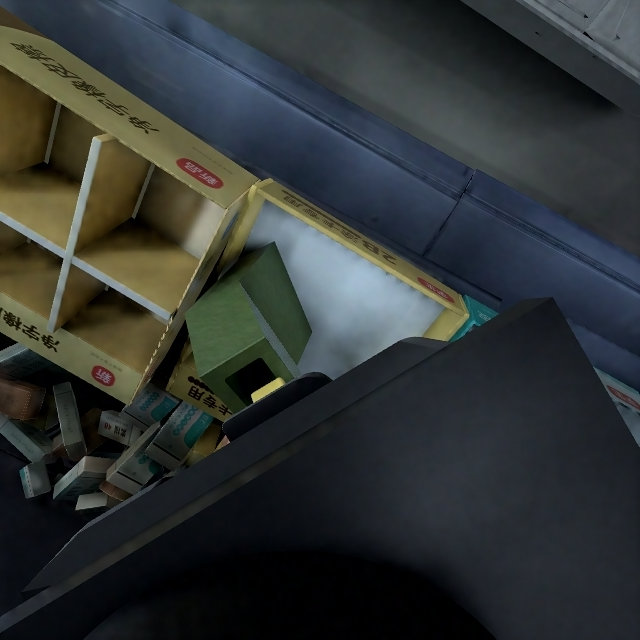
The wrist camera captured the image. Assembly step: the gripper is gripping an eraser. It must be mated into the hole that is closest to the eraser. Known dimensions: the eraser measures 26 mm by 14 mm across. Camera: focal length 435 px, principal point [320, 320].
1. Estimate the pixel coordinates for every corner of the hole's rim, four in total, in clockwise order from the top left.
[223, 379], [260, 356], [292, 398], [258, 419]
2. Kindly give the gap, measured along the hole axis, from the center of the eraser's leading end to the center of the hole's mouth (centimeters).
0.44
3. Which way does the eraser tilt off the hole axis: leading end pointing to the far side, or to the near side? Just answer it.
Near side
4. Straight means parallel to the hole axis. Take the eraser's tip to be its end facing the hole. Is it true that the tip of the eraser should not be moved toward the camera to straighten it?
Yes
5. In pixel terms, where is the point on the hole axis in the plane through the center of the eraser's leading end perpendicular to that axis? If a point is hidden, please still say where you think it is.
[262, 396]
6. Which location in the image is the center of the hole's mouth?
[259, 389]
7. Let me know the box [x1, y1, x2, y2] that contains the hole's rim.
[223, 356, 292, 419]
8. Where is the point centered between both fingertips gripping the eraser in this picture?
[299, 472]
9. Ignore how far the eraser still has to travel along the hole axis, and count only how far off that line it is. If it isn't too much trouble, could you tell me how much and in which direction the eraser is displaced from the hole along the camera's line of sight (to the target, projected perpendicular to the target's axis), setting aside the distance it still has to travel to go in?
5.9 mm away from the camera
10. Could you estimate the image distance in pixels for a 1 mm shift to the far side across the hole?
1.8
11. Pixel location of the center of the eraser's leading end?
[278, 401]
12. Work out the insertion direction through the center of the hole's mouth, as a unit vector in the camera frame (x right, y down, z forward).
[-0.35, -0.51, 0.78]
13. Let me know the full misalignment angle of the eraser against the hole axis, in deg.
5
